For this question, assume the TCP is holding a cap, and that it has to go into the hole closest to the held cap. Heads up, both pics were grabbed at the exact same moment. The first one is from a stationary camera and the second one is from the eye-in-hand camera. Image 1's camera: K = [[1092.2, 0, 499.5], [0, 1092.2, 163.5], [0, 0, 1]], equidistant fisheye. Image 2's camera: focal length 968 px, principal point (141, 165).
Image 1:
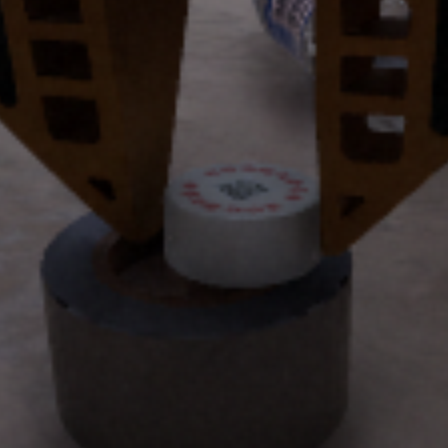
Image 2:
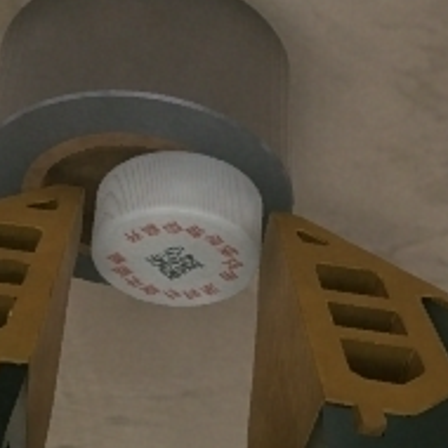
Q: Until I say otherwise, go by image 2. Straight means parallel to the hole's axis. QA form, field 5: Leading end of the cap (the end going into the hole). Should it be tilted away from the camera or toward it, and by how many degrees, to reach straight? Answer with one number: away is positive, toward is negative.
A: -2°

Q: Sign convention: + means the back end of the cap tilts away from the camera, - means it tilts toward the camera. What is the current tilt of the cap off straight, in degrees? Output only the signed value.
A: -2

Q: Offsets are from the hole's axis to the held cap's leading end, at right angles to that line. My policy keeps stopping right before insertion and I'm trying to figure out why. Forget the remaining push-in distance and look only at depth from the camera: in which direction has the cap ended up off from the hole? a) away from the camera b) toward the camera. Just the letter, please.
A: b

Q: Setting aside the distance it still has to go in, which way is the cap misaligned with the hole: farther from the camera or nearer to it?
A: Nearer

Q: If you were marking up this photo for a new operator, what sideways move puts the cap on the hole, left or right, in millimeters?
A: Left, 9.0 mm
